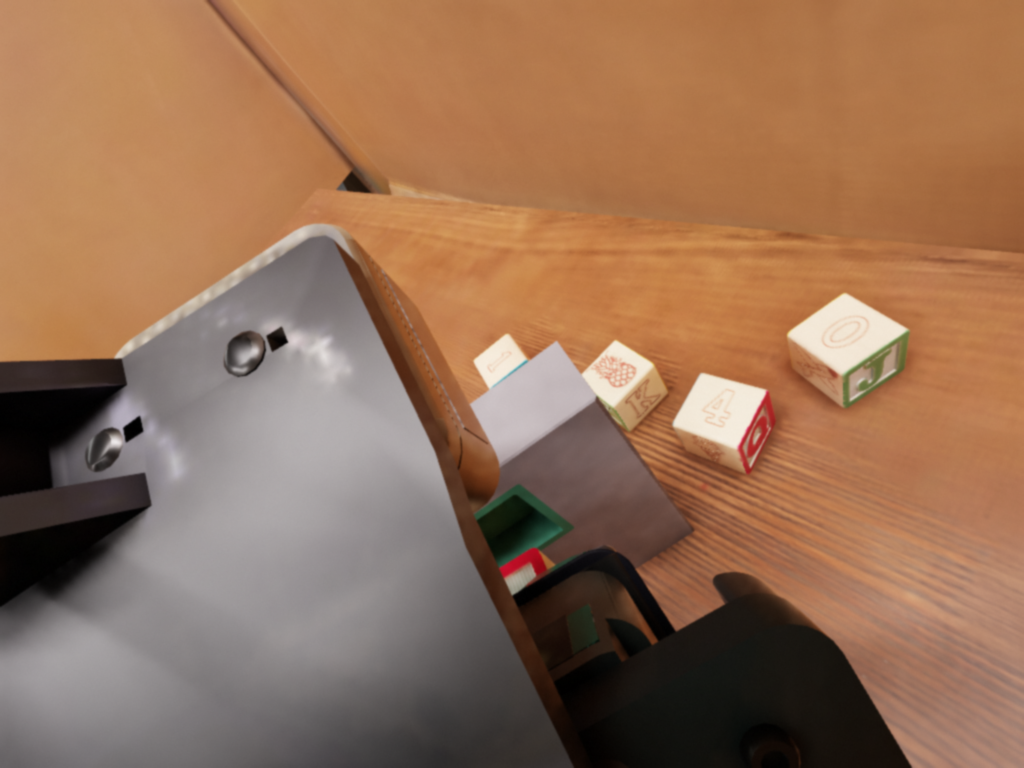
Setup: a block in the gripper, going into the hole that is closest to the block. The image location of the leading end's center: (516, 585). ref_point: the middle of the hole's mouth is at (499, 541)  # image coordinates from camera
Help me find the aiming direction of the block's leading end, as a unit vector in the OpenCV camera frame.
[-0.32, -0.59, 0.74]
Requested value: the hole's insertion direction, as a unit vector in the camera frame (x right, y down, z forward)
[-0.34, -0.63, 0.70]
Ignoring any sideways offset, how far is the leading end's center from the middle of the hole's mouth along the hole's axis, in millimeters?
15.2 mm
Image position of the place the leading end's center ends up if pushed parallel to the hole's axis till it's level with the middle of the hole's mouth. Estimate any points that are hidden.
(501, 545)
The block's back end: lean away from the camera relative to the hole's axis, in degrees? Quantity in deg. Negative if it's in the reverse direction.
-3
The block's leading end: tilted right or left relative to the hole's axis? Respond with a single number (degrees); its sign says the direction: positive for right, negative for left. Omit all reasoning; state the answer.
1
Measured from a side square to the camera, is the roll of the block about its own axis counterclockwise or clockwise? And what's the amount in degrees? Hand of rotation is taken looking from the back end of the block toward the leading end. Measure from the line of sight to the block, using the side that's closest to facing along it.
17 deg counterclockwise
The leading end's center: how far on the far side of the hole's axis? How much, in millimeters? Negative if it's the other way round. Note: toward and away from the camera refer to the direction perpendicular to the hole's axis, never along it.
2.7
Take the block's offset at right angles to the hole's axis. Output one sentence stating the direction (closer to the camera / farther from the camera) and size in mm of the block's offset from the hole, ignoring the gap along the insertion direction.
The block is 2.7 mm farther from the camera.
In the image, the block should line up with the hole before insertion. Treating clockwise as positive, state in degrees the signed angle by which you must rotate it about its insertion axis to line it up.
-4°
